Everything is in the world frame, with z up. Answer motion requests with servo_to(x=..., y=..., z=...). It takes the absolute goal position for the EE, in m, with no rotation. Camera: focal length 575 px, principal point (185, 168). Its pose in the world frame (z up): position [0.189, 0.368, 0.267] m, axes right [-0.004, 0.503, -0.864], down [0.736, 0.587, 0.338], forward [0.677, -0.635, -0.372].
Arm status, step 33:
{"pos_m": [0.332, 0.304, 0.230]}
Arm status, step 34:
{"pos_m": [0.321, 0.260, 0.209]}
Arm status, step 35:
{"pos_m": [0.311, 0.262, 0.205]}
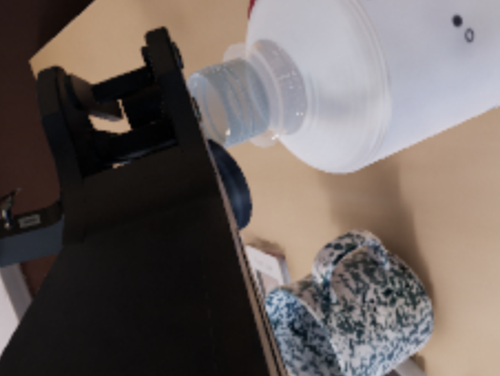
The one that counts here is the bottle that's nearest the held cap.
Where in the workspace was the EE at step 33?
[0.332, 0.304, 0.230]
